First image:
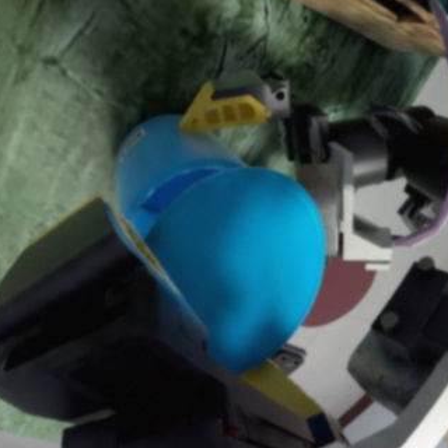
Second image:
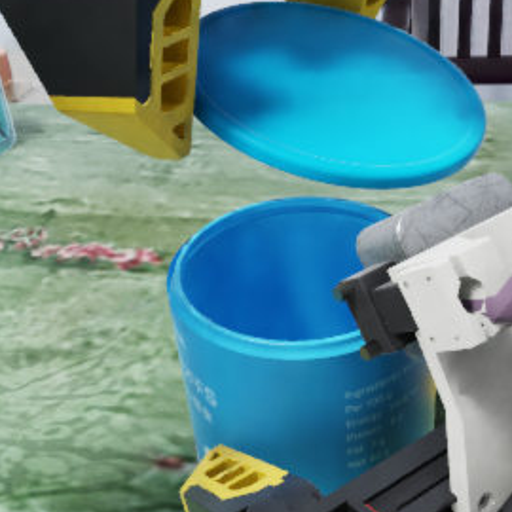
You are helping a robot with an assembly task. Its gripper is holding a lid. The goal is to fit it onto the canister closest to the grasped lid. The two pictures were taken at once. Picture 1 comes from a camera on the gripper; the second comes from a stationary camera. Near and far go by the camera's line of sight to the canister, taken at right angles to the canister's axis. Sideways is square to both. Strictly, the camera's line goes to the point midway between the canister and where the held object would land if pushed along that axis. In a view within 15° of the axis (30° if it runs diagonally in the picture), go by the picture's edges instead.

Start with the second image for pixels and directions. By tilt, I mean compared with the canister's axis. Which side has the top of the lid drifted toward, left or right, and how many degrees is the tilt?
Right, 17°
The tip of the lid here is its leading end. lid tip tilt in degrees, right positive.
-17
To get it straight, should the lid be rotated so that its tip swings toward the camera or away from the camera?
Toward the camera
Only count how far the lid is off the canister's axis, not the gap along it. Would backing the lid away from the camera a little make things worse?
Yes
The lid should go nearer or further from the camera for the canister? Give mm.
Nearer, 7 mm.
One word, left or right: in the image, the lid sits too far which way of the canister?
right
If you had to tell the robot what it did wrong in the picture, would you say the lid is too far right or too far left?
I'd say it's too far right.
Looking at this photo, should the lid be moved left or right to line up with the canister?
It should be moved left.
